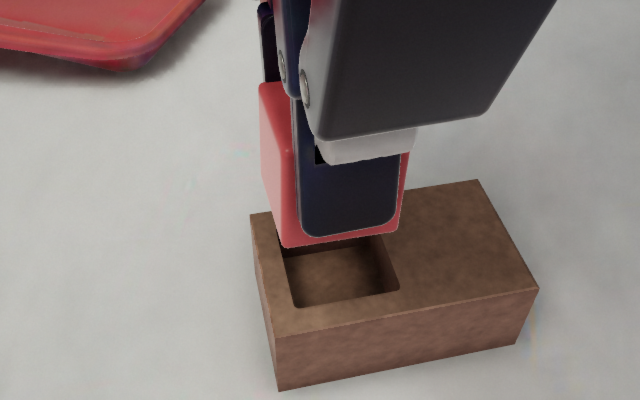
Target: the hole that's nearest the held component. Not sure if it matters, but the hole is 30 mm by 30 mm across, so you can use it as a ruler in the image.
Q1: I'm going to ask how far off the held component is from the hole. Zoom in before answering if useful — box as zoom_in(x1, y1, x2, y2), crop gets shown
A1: zoom_in(230, 110, 520, 400)
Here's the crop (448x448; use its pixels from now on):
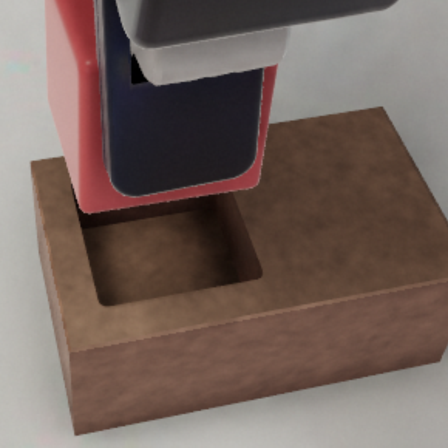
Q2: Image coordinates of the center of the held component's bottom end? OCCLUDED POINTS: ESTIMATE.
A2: (148, 143)
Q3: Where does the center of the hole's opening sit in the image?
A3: (163, 227)
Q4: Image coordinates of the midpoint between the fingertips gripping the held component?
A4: (152, 102)
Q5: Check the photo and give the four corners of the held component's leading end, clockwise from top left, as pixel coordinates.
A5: (46, 101), (205, 80), (260, 190), (80, 219)
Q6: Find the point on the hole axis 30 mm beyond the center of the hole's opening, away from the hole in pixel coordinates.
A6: (169, 112)
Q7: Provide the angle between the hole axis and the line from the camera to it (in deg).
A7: 38.5 deg
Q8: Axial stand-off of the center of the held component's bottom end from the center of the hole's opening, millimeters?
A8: 24.1 mm
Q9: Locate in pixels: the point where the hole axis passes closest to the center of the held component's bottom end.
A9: (168, 137)
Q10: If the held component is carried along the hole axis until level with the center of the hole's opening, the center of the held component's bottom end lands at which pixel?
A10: (145, 233)
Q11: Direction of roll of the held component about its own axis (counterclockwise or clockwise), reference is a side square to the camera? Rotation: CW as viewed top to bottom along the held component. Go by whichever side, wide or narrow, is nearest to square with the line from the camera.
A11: counterclockwise
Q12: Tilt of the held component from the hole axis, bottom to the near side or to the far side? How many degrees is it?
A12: near side, 5.3 deg
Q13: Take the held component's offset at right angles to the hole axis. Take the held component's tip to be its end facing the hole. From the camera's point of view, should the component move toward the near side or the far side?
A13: Toward the far side.
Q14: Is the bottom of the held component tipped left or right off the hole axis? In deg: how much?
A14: left, 1.1 deg
